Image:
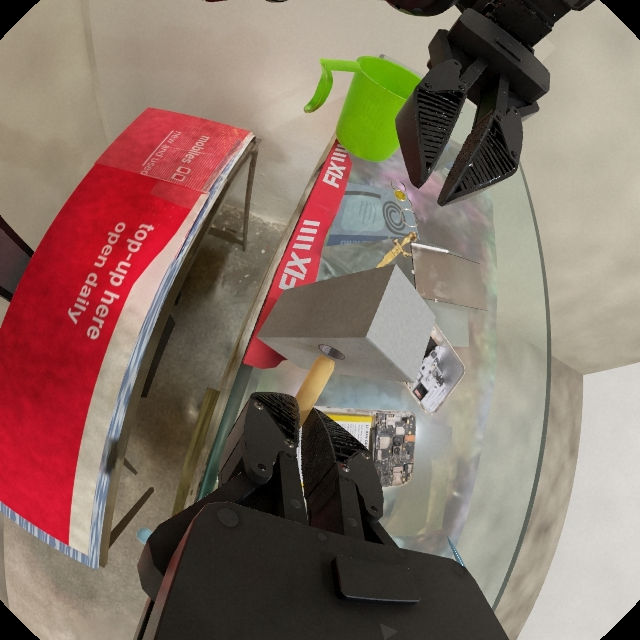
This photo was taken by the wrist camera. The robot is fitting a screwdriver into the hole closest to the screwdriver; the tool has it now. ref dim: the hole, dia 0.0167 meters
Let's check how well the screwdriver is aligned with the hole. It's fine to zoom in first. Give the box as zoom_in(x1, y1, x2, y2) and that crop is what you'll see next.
zoom_in(270, 340, 370, 440)
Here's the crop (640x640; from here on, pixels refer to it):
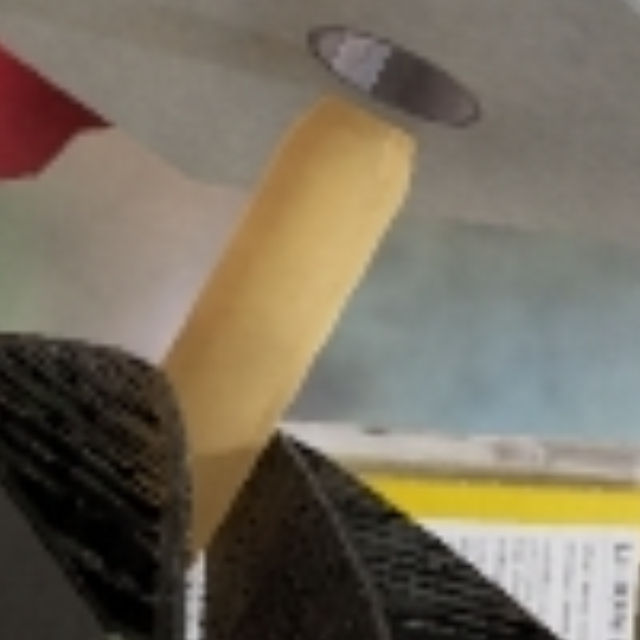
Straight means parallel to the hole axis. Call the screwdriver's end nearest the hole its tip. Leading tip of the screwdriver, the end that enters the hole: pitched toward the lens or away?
Toward the lens
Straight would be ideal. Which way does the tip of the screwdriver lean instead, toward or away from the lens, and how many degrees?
Toward the lens, 14°
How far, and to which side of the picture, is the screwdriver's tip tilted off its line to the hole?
3° to the right
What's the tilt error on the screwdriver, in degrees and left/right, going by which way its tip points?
3° right
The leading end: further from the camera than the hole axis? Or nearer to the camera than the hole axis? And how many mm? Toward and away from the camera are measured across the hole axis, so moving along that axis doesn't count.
Further, 3.0 mm
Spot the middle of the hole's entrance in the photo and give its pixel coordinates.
(393, 77)
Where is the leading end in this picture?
(371, 117)
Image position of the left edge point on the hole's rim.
(316, 40)
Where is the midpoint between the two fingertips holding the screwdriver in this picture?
(185, 431)
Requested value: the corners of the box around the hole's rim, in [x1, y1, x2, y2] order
[317, 32, 471, 120]
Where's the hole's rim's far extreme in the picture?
(382, 100)
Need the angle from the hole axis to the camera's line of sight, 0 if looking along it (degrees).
72°
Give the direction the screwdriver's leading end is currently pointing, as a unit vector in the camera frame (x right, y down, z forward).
[0.48, -0.87, 0.15]
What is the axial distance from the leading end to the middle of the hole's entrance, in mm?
3.8 mm
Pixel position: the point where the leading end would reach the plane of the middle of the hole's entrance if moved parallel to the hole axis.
(386, 84)
